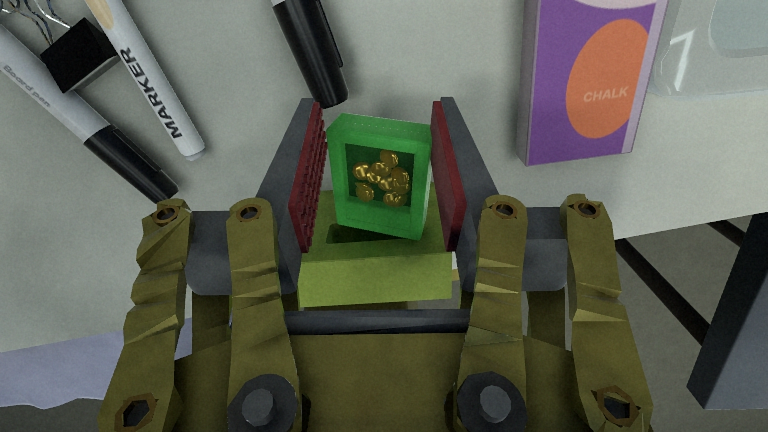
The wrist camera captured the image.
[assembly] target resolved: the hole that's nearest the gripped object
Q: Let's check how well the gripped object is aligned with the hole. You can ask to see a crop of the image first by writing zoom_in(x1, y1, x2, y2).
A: zoom_in(260, 30, 480, 250)
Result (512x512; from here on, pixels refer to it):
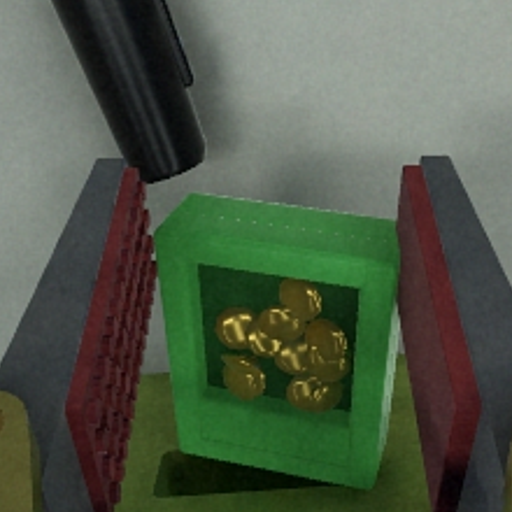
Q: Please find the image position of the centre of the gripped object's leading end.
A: (283, 448)
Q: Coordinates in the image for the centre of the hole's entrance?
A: (254, 466)
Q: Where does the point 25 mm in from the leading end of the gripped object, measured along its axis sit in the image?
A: (283, 356)
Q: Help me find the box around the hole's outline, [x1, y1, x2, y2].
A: [151, 436, 356, 498]
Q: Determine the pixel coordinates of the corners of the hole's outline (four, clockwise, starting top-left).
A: (163, 450), (351, 436), (356, 484), (151, 498)
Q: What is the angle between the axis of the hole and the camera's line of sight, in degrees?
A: 55
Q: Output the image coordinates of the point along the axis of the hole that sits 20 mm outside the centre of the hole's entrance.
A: (243, 388)
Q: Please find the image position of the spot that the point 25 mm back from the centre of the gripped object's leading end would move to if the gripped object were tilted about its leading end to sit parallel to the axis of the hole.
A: (271, 345)
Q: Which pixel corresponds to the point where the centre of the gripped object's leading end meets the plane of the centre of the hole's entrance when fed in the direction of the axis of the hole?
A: (285, 464)
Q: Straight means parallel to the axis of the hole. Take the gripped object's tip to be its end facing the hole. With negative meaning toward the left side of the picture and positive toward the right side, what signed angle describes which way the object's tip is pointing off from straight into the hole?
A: -4°
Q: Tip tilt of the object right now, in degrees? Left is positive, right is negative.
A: +4°
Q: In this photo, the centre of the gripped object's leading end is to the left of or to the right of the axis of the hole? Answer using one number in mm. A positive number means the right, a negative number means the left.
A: 6.8
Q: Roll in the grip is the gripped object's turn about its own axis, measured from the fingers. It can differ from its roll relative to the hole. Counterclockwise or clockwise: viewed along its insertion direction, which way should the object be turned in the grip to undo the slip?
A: It should be turned counterclockwise in the grip.
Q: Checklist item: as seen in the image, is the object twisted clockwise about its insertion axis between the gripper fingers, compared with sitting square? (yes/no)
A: Yes
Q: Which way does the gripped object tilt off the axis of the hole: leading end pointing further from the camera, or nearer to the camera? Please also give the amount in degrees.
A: 10 degrees further
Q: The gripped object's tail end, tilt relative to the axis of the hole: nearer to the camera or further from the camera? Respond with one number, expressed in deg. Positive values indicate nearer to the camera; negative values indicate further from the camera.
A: 10
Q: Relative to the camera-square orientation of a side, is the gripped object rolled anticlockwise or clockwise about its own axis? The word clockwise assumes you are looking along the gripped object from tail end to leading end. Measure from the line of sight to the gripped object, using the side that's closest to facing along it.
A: clockwise
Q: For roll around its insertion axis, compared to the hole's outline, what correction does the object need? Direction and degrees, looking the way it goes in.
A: Counterclockwise 16°
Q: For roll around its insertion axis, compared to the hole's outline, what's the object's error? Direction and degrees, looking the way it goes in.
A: Clockwise 16°
